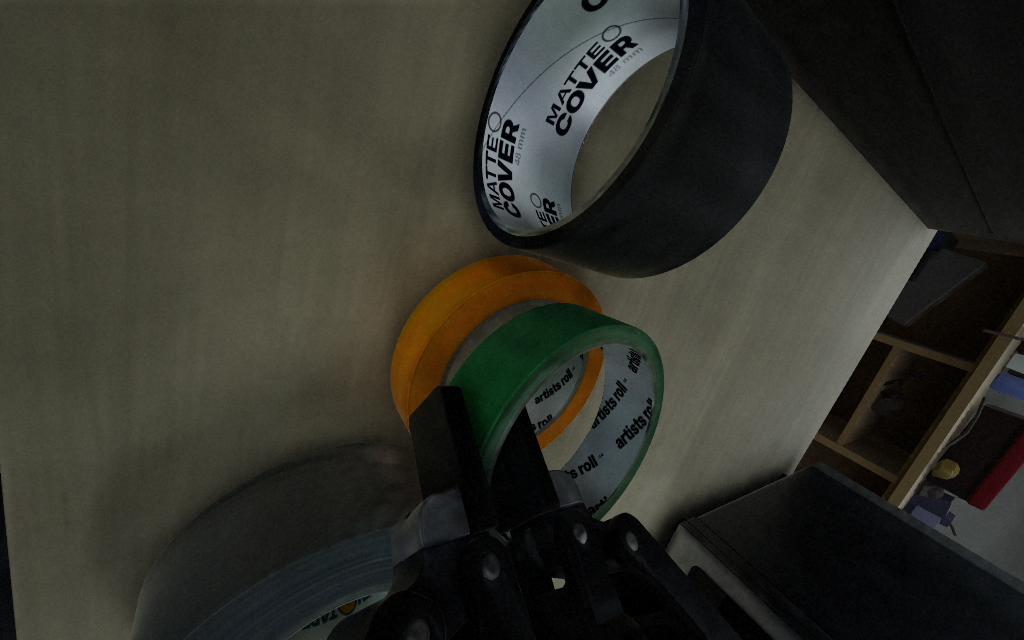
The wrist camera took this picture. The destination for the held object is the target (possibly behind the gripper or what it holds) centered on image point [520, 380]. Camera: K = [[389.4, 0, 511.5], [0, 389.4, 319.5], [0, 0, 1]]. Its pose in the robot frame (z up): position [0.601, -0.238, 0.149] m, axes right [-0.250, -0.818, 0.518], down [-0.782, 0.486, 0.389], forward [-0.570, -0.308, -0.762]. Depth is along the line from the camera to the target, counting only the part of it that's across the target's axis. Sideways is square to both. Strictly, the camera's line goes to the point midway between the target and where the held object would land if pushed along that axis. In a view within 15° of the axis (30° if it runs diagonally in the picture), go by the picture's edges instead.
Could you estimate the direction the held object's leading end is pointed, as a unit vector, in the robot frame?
[-0.04, 0.10, -0.99]
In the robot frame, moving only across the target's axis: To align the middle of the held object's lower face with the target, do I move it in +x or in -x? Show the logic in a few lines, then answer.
Move down in the image ≈ -5.2 mm, along [-0.32, 0.95, 0.00]
Move away from the camera ≈ 11.0 mm, along [-0.95, -0.32, 0.00]
x: -5.2 × -0.32 + 11.0 × -0.95 = -8.8 mm
So: -x
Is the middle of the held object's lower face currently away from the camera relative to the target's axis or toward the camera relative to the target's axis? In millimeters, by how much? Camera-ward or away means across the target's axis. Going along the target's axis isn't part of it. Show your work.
Leading end at (536, 414), target at (520, 380)
Gap along the axis ≈ 28.6 mm
Pushed straight on, it lands at (500, 377)
Its miss has a component of 16.8 px toward the camera
Scale that way ≈ 1.53 px/mm
Offset = 16.8 / 1.53 = 11.0 mm
So: 11.0 mm toward
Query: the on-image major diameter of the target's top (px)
235
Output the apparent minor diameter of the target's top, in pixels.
163
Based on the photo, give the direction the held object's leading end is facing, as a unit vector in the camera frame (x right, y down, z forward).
[-0.58, -0.31, 0.75]
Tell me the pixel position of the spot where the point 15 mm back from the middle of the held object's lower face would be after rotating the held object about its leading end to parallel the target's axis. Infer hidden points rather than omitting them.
(560, 437)
